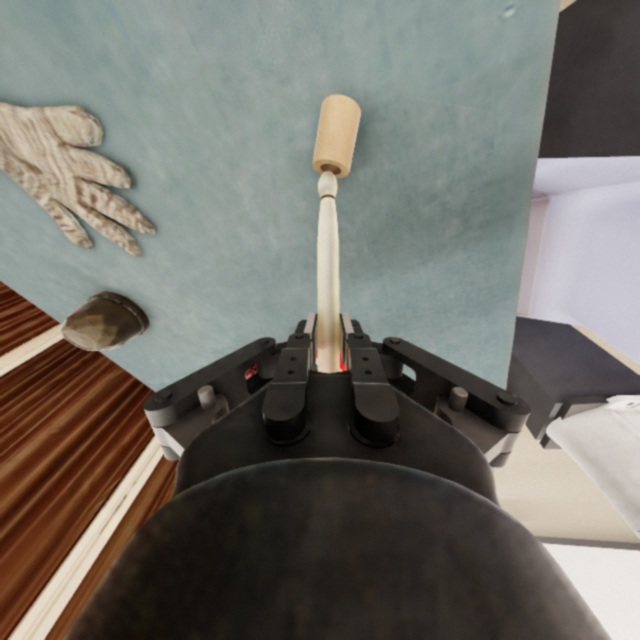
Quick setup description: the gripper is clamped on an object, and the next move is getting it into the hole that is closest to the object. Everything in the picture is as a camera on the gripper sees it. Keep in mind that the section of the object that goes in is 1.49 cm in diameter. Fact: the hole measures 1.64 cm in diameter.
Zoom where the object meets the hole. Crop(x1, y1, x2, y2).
crop(260, 140, 370, 250)
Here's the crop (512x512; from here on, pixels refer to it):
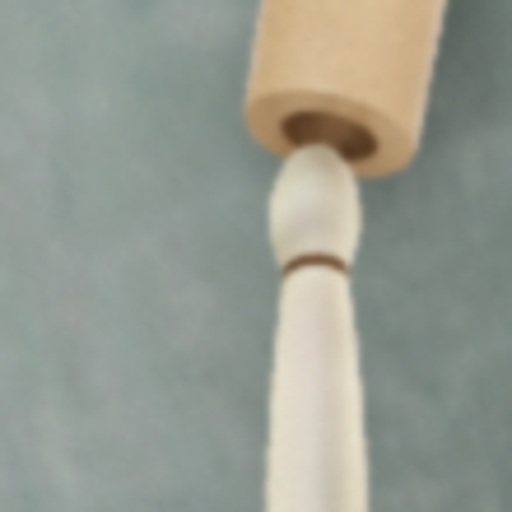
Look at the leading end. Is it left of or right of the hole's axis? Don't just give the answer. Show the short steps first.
Leading end at (314, 153), hole at (329, 137)
Gap along the axis ≈ 1.6 mm
Pushed straight in, it lands at (316, 142)
Its miss has a component of 11.8 px left
Scale that way ≈ 6.04 px/mm
Offset = 11.8 / 6.04 = 2.0 mm
Final answer: Left
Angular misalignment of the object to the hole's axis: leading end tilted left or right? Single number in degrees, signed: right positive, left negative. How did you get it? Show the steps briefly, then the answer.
Leading end at (314, 153)
50 mm back along its center line: (316, 440)
If it were straight, that would be at (260, 464)
The difference has a component of 49.6 px right
At about 5.8 px/mm, that's 49.6 / 5.8 = 8.6 mm
Its tail end leans asin(8.6 / 50) = 10° that way, so its leading end points left
Final answer: -10
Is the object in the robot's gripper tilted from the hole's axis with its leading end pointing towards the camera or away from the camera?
Away
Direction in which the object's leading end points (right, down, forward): [0.00, -1.00, 0.08]
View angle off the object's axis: 50°
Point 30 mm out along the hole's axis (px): (294, 333)
